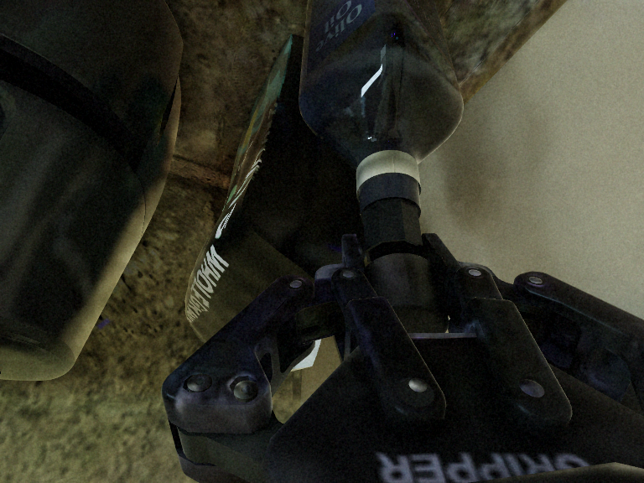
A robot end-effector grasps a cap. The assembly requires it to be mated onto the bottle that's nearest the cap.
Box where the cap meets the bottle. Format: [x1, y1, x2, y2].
[300, 220, 440, 360]
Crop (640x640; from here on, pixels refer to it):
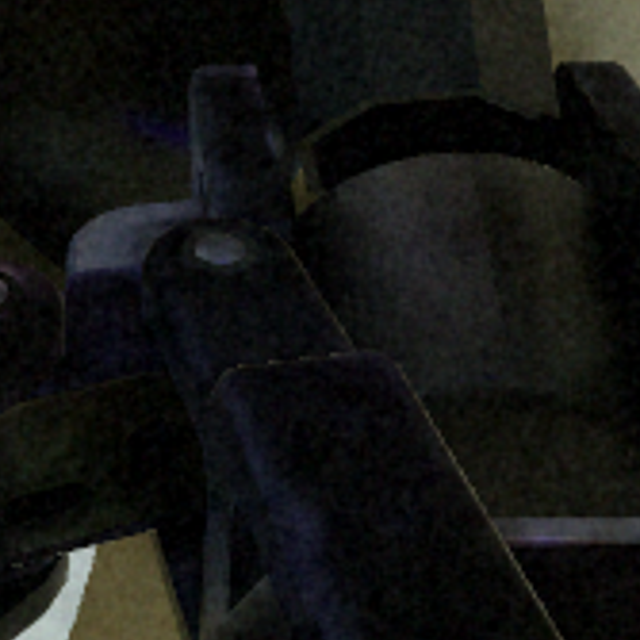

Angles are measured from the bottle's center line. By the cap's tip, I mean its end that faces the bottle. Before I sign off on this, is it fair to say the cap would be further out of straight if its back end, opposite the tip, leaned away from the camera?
No

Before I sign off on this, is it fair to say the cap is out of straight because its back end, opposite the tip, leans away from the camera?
No

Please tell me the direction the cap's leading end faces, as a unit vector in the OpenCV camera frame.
[0.01, -0.69, 0.72]

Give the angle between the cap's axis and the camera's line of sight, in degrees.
50.6

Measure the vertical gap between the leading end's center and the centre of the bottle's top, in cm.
1.3

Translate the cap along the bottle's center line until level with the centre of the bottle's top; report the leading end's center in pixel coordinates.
(429, 152)

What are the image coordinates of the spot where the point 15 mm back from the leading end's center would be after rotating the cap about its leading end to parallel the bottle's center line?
(455, 423)
